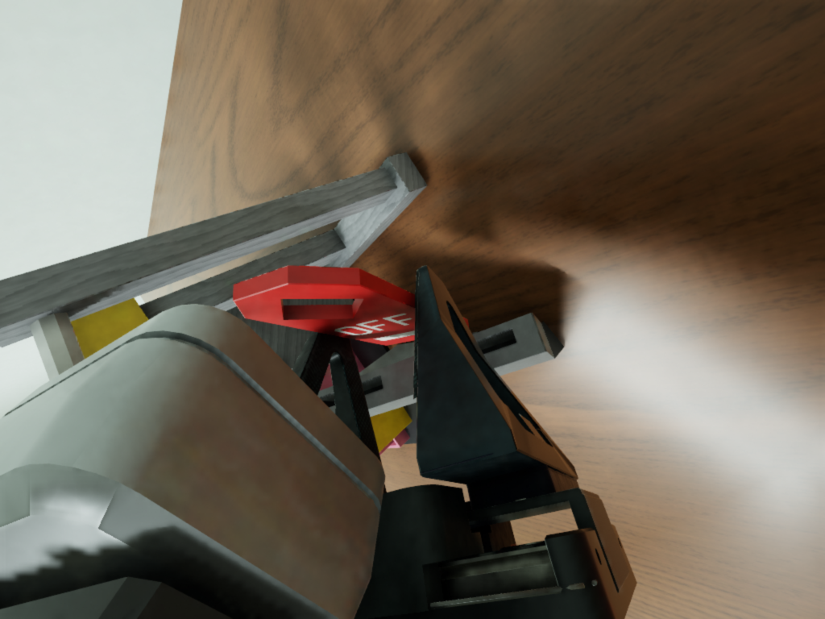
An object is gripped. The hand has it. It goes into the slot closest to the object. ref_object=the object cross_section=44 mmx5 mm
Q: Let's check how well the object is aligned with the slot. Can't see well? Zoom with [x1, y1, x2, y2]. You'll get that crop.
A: [250, 130, 640, 520]
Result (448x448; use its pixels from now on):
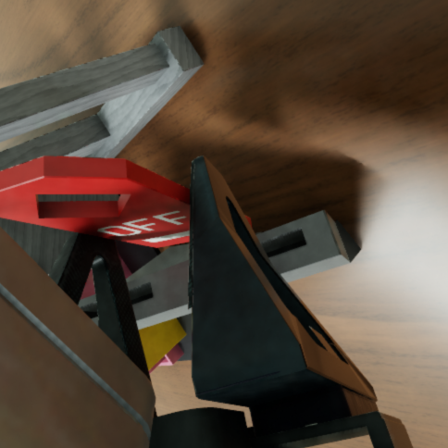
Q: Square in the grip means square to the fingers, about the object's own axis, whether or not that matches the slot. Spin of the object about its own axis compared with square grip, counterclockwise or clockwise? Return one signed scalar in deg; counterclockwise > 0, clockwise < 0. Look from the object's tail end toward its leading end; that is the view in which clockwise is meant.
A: -12
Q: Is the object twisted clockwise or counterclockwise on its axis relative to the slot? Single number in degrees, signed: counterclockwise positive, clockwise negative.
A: -10
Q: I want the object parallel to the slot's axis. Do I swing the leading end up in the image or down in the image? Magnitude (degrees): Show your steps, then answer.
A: Leading end at (201, 233)
50 mm back along its center line: (130, 212)
If it were straight, that would be at (131, 204)
The difference has a component of 8.1 px down in the image
At about 3.21 px/mm, that's 8.1 / 3.21 = 2.5 mm
Its tail end leans asin(2.5 / 50) = 3° that way, so its leading end points up in the image
So: down, 3°
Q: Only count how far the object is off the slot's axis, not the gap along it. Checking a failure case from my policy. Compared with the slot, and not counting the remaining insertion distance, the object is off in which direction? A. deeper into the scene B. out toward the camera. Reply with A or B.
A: A
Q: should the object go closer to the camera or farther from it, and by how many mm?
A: closer to the camera, 21.3 mm
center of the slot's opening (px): (247, 255)
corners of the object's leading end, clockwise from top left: (155, 236), (250, 217), (252, 229), (156, 248)
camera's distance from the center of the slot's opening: 17.1 cm
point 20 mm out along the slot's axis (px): (228, 247)
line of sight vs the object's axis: 28°
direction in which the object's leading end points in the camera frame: [0.47, 0.19, 0.86]
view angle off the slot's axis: 21°
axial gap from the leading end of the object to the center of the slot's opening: 2.7 mm
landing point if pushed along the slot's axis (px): (204, 234)
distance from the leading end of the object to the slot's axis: 21.4 mm
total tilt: 3°
